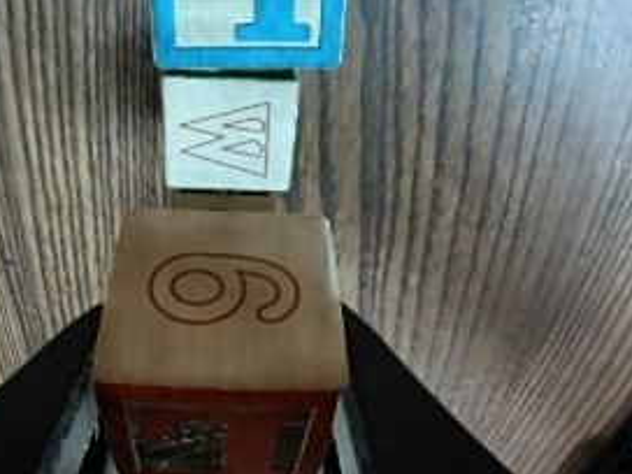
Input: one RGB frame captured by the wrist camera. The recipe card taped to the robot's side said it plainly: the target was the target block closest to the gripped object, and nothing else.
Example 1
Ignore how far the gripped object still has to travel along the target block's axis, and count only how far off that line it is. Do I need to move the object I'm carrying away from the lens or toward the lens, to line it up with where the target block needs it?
I need to move it away from the lens.
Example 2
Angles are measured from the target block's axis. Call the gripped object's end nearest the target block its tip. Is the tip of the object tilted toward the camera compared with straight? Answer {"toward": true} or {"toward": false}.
{"toward": true}
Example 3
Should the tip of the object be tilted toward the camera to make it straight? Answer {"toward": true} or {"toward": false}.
{"toward": false}
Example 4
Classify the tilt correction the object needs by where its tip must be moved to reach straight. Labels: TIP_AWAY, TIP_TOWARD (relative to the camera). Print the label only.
TIP_AWAY
